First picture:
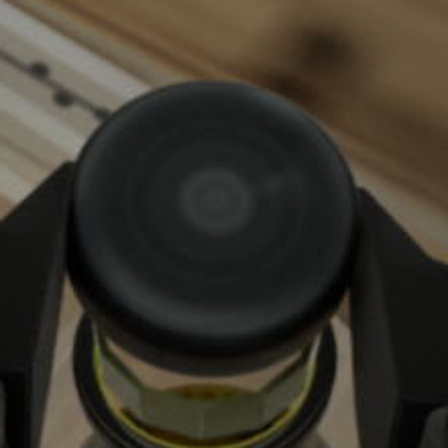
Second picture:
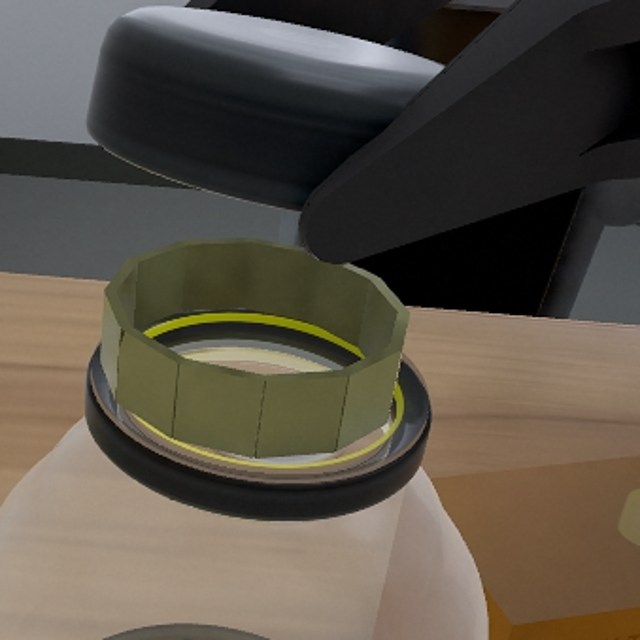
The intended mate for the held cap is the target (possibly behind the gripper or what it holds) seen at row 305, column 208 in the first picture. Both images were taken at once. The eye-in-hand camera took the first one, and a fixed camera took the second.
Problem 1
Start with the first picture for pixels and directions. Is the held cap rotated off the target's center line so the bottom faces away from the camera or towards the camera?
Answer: Away
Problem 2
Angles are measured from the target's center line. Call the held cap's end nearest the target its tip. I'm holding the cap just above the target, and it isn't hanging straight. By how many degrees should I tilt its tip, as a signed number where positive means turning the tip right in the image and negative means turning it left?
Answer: 3°
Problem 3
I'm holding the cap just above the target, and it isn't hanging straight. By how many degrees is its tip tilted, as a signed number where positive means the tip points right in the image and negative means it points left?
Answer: -3°
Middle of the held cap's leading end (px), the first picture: (209, 241)
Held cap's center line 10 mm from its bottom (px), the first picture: (214, 211)
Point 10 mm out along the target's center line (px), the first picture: (208, 270)
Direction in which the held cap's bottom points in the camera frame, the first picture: [-0.11, 0.38, 0.92]
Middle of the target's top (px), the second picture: (256, 301)
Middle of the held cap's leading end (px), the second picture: (270, 162)
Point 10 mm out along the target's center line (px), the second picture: (266, 221)
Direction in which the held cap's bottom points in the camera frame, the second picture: [-0.18, 0.91, 0.36]
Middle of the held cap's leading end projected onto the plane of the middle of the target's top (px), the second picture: (253, 301)
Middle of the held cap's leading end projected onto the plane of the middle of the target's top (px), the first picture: (208, 303)
